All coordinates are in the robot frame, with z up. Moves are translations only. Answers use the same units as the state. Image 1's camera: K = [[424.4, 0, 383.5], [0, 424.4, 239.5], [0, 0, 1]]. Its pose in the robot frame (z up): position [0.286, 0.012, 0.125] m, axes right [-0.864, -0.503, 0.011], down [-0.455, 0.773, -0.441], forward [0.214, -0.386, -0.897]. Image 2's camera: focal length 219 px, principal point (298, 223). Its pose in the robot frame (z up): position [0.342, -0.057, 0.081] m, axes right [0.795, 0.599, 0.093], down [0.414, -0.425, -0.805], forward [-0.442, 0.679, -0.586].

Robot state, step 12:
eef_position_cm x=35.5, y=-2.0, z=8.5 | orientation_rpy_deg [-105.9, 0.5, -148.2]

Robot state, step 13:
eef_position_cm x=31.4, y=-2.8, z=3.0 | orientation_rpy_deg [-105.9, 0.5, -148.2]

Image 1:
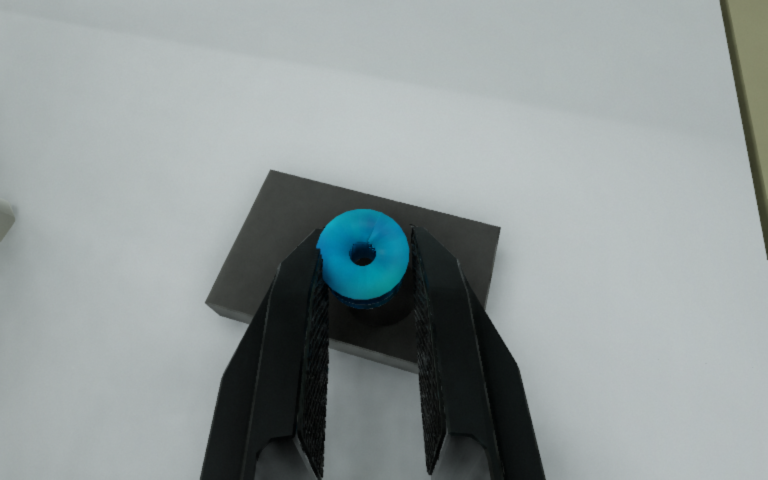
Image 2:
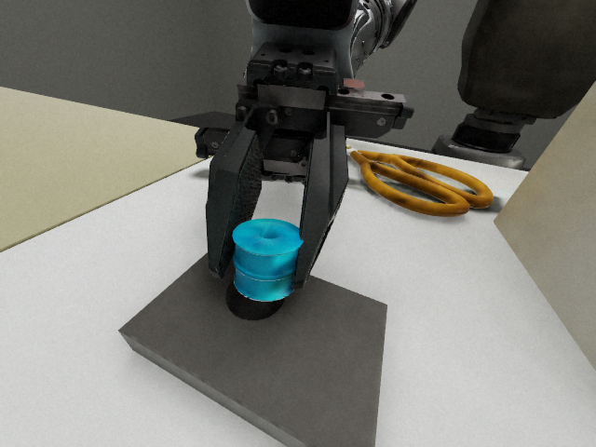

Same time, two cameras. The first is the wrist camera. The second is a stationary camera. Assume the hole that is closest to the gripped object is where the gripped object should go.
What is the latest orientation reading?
[-105.9, 0.5, -148.2]
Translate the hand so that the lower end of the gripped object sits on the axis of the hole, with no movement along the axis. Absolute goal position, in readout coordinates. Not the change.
x=31.0, y=-2.9, z=3.0
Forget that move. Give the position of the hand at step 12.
x=35.5, y=-2.0, z=8.5
